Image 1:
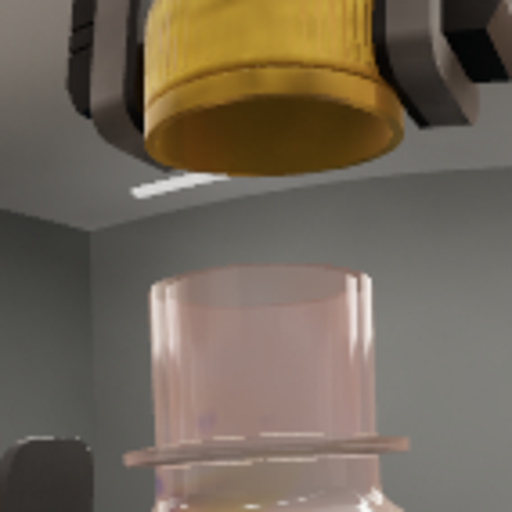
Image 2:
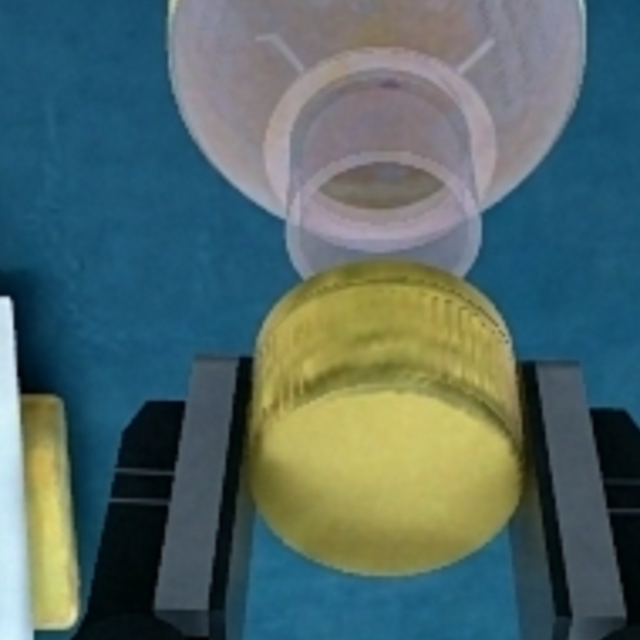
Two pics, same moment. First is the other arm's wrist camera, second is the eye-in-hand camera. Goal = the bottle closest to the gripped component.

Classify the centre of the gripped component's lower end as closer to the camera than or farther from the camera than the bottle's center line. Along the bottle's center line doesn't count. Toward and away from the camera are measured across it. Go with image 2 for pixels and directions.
farther
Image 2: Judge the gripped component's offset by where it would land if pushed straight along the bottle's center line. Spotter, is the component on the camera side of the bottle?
No
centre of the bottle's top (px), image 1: [260, 286]
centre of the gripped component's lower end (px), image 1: [273, 139]
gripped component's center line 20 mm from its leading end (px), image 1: [271, 10]
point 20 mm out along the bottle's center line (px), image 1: [257, 135]
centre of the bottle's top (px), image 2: [383, 234]
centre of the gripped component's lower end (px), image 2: [383, 364]
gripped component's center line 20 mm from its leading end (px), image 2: [386, 484]
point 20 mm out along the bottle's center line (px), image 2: [385, 331]
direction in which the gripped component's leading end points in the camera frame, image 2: [0.02, -0.55, 0.83]
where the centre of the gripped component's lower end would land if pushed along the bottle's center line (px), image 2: [381, 262]
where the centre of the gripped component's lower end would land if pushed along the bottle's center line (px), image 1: [276, 292]
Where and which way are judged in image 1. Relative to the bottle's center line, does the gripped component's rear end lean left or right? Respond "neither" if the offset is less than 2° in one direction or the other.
neither
